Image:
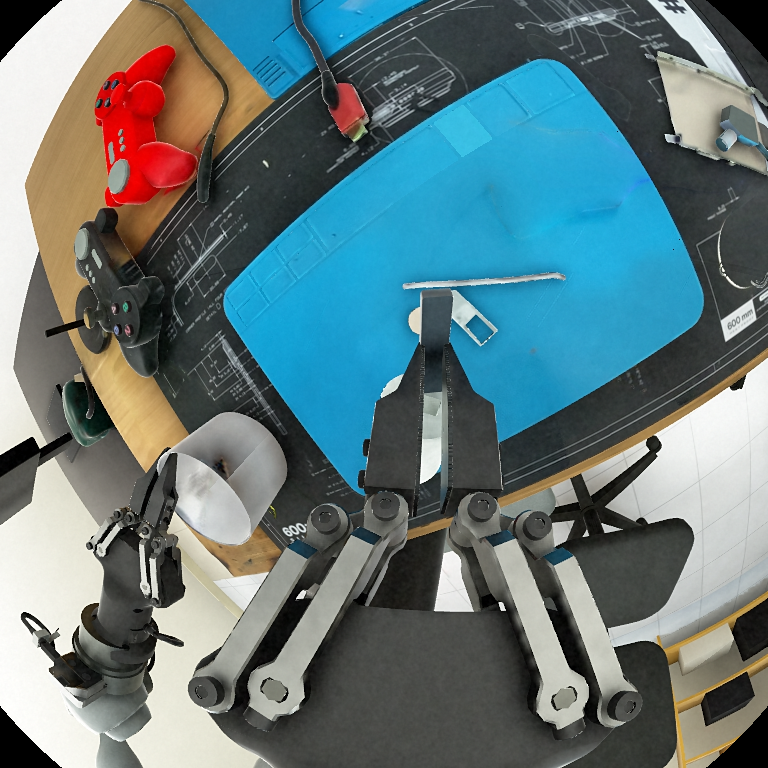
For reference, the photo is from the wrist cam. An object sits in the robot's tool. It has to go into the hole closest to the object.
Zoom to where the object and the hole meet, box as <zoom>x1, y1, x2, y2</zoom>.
<zoom>360, 300, 490, 430</zoom>
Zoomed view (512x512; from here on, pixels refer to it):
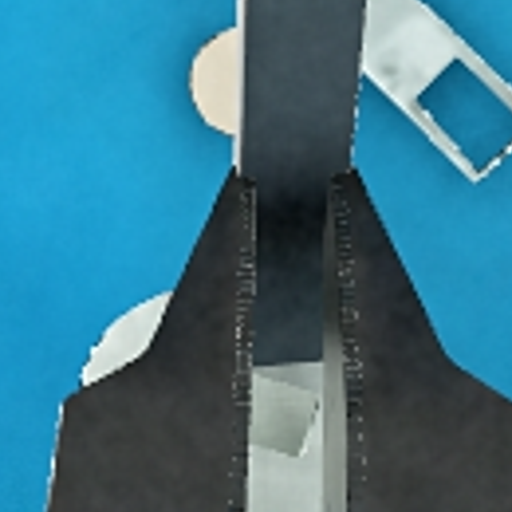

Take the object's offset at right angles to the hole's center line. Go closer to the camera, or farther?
Closer.

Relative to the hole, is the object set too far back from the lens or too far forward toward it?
Too far back from the lens, 3.6 mm.

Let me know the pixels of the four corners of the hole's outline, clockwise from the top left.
[188, 355], [321, 394], [303, 459], [165, 418]

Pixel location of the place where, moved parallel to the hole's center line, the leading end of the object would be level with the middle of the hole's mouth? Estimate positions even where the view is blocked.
[268, 385]

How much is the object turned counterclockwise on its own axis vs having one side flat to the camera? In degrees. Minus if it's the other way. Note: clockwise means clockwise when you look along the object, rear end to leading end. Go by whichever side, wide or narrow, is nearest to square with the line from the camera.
10.7

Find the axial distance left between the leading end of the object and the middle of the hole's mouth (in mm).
6.0

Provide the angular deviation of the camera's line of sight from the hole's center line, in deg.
37.0

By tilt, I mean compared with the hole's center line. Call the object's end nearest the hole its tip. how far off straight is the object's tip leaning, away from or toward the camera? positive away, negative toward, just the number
+3.0°

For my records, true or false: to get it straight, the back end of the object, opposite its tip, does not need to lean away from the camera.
False

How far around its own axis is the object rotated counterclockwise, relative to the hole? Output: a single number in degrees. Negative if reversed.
20.7

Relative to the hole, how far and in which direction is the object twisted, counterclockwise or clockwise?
It's twisted 20.7° counterclockwise.

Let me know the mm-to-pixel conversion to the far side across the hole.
7.5

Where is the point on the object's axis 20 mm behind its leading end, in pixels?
[287, 222]

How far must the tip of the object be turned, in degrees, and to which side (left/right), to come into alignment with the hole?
6.8 degrees, left

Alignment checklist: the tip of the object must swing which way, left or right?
left

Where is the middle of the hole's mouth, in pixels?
[244, 406]

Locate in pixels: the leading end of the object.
[278, 351]

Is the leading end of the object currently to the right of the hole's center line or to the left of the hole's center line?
right

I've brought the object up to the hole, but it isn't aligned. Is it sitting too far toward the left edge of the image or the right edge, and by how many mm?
The right edge, 1.9 mm
